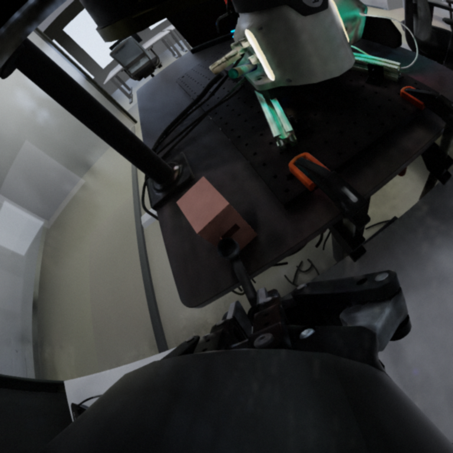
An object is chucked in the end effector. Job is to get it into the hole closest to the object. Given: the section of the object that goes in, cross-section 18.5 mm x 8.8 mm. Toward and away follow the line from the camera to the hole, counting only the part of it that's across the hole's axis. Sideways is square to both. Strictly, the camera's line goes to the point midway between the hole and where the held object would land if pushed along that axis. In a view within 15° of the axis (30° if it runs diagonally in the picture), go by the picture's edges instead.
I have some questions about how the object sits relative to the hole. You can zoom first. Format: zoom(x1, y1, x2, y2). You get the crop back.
zoom(180, 180, 300, 300)
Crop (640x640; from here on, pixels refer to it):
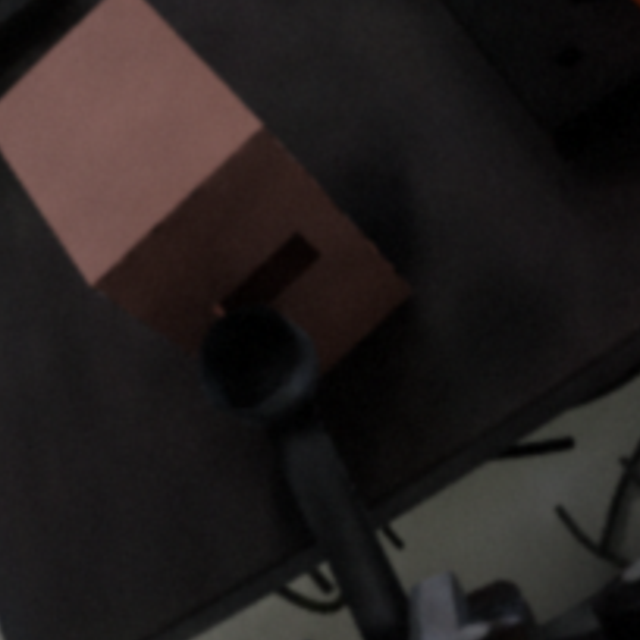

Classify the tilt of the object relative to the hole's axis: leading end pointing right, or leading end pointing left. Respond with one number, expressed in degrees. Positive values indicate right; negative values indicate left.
10

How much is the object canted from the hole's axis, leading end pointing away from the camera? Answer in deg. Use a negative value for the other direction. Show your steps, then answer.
If it were straight, the object would be seen about 55° from end-on
It's seen about 60° from end-on
Its rear end leans 60 - 55 = 5° away from the camera, so its leading end points towards the camera
Answer: -5

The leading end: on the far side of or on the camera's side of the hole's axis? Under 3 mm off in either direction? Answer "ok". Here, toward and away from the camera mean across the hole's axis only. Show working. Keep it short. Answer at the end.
Leading end at [235, 321], hole at [267, 282]
Gap along the axis ≈ 8.0 mm
Pushed straight in, it lands at [212, 291]
Its miss has a component of 27.4 px towards the camera
Scale that way ≈ 3.36 px/mm
Offset = 27.4 / 3.36 = 8.2 mm
Answer: Camera's side

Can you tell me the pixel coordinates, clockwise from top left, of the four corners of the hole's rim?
[211, 309], [297, 230], [322, 255], [239, 331]

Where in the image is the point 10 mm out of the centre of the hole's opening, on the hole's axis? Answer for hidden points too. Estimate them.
[298, 318]

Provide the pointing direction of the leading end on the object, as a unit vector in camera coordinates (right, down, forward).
[-0.38, -0.75, 0.54]
